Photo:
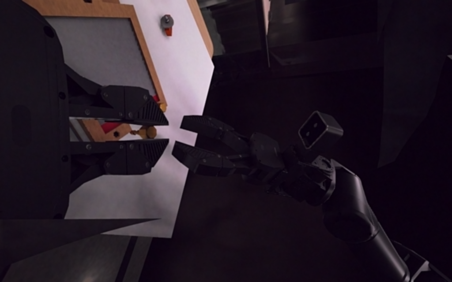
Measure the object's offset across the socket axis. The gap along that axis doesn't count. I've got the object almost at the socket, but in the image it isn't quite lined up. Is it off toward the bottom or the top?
top

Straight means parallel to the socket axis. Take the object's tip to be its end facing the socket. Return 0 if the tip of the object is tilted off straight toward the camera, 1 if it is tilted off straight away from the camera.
1
